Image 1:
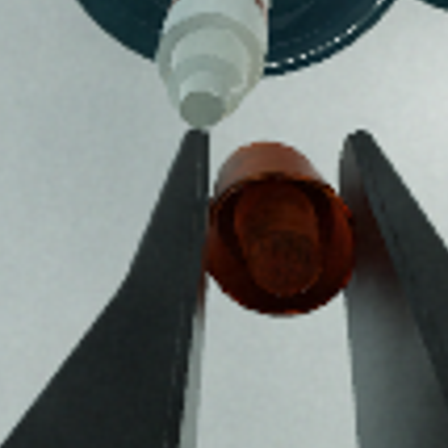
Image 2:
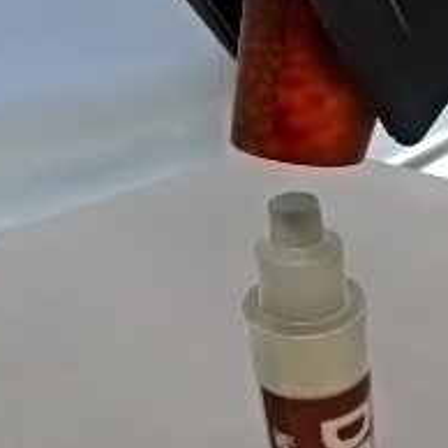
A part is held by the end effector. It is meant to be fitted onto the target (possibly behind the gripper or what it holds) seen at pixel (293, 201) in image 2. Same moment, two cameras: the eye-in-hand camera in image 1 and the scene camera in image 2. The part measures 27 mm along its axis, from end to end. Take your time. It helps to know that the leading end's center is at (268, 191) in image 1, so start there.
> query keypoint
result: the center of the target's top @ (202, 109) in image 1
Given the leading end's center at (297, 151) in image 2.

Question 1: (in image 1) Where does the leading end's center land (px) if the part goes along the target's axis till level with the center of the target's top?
(267, 149)

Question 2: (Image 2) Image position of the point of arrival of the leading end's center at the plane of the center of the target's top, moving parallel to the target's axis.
(303, 242)

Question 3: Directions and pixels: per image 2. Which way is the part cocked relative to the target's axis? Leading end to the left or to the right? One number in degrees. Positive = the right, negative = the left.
-11

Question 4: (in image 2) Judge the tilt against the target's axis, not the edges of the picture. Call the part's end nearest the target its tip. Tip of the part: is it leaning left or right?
Left.

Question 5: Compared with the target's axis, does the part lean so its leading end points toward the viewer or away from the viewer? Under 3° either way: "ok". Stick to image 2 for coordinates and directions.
Toward

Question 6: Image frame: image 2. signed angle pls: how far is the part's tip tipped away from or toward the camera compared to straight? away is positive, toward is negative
-10°

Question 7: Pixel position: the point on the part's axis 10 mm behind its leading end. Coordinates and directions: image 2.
(310, 58)

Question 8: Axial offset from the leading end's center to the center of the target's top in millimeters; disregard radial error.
11.0 mm

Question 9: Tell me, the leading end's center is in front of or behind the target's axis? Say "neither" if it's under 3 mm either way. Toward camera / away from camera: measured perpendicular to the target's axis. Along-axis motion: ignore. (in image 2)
In front

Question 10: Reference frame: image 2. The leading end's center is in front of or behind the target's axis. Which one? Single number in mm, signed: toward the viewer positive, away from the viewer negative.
11.5

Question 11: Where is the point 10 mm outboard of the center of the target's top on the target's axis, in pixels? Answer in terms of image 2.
(289, 127)

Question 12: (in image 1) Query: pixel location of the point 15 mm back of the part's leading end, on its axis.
(270, 230)

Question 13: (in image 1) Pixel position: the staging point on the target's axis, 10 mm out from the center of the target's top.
(199, 146)
